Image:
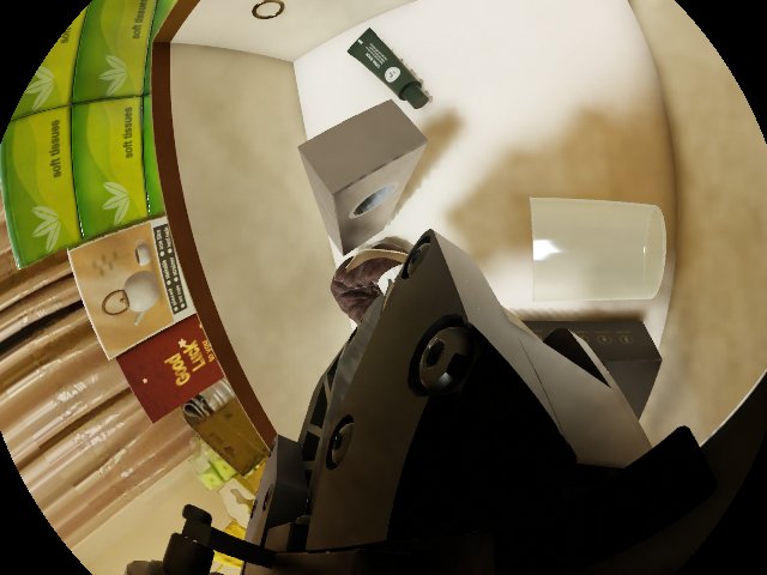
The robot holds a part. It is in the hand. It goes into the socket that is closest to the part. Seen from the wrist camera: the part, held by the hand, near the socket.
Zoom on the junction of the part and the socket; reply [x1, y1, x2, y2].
[240, 140, 410, 310]
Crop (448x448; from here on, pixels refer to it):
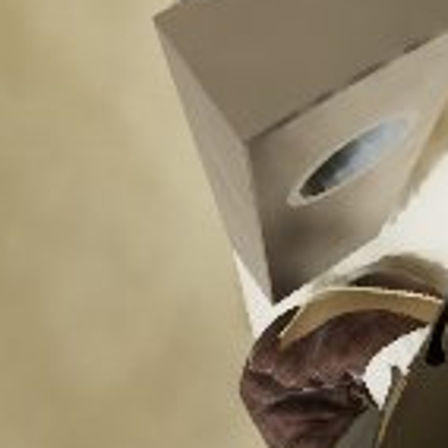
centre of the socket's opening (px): (354, 158)
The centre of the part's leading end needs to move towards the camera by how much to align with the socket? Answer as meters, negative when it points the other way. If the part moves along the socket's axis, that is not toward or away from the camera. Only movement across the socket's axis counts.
0.0019
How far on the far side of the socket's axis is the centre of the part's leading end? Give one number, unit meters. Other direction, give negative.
0.0019
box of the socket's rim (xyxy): [299, 118, 407, 197]
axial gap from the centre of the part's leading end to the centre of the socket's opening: 0.0279 m
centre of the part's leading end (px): (413, 357)
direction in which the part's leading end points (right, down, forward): [-0.41, -0.82, 0.39]
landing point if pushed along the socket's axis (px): (301, 199)
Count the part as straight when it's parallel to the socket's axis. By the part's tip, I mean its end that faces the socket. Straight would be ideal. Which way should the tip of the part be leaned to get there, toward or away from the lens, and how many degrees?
Toward the lens, 26°
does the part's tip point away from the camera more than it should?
yes
